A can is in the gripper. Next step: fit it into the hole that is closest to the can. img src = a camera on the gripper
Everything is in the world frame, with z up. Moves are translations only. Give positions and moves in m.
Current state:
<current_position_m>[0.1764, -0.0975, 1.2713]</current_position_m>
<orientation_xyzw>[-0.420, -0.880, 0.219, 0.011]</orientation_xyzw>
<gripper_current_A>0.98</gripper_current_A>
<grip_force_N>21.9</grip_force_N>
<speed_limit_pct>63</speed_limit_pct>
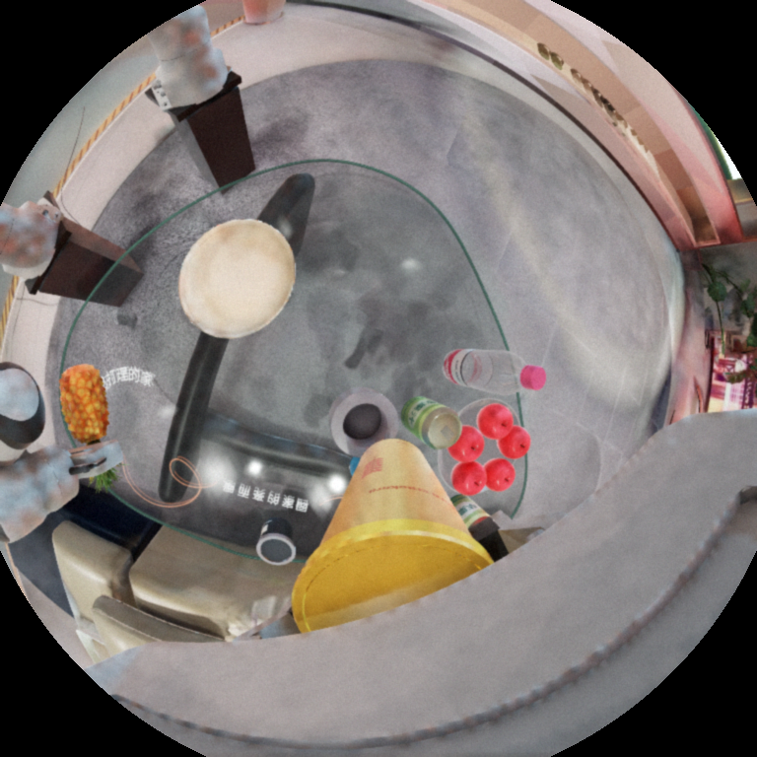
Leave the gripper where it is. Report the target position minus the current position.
[0.0000, 0.0000, 0.0000]

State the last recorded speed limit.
63%
